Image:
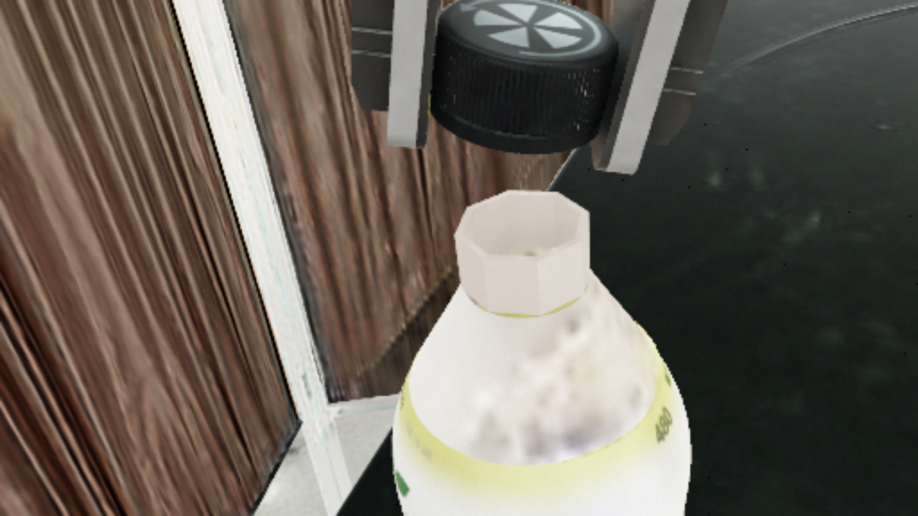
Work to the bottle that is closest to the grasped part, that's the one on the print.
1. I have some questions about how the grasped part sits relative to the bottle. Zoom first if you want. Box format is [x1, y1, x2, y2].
[330, 0, 690, 360]
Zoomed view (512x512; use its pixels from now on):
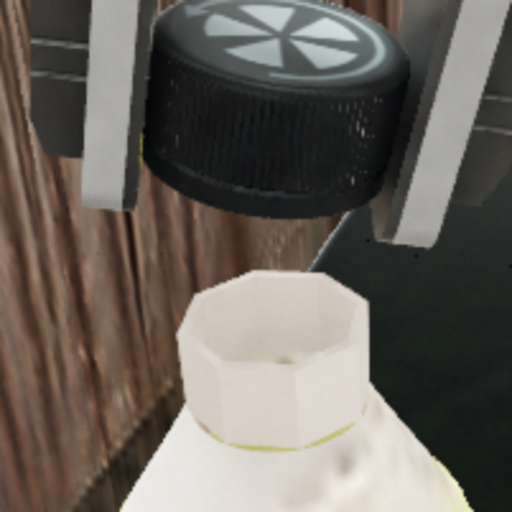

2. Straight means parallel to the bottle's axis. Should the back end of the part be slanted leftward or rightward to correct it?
It should be slanted leftward.

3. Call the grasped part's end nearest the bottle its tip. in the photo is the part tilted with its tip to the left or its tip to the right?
left

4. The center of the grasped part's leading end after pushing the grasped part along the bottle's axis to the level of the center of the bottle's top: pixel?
(274, 296)

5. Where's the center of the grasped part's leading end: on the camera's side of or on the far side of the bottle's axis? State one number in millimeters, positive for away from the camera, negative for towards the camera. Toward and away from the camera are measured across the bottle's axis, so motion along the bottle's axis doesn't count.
5.3

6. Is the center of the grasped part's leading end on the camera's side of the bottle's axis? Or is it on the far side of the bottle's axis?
far side

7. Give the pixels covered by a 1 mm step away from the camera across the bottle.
4.0

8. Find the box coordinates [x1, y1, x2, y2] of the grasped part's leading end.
[138, 101, 385, 220]

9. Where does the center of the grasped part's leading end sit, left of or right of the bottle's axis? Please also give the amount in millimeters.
0.4 mm right

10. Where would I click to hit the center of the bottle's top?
(273, 317)

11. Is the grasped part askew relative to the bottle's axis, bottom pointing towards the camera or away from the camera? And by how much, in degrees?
3 degrees away

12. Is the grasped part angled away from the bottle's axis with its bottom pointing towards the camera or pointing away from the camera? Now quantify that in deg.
3 degrees away

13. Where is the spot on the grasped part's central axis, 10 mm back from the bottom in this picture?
(274, 83)

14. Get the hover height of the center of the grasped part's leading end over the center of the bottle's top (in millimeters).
20.9

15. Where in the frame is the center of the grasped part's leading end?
(262, 156)

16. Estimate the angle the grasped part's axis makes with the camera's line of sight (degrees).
63
